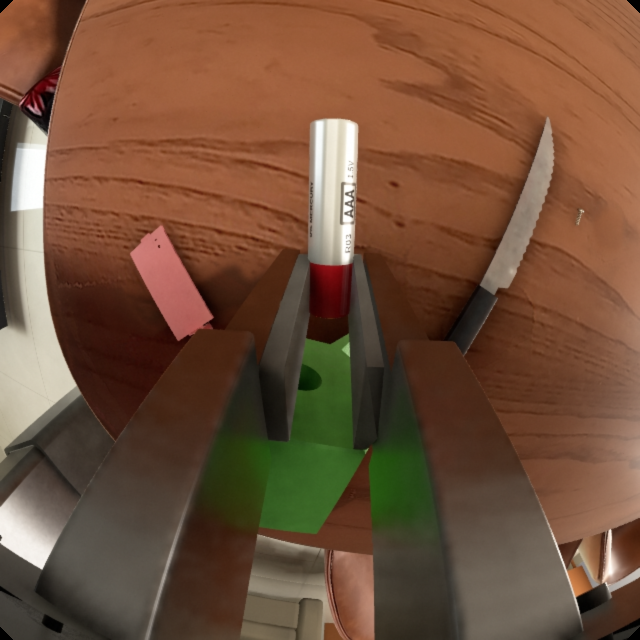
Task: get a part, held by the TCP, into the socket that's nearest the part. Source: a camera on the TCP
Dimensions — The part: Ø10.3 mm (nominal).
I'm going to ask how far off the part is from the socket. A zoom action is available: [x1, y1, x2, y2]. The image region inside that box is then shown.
[190, 120, 500, 430]
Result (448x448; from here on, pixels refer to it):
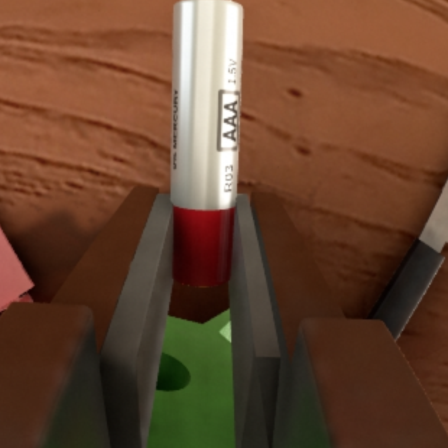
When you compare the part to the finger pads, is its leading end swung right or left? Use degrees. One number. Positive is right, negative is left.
1
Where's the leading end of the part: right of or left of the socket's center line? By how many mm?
3 mm right
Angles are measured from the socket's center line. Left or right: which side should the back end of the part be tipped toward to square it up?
Right
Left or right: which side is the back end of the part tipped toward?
Left
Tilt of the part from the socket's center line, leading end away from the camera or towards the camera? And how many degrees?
5° away
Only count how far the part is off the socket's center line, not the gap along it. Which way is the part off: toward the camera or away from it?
Away from the camera, 3 mm.
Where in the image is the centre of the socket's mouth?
[155, 368]
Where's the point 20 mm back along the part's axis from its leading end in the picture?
[204, 161]
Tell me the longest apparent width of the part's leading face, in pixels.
61
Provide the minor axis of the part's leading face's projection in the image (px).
23
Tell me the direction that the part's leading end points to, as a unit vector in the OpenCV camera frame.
[-0.02, 0.92, 0.40]
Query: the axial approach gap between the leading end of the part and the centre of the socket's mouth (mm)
17
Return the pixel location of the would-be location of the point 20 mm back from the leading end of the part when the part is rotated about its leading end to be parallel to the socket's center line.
[239, 166]
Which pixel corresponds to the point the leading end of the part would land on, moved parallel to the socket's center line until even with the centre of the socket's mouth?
[172, 366]
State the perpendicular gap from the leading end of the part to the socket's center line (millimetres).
4
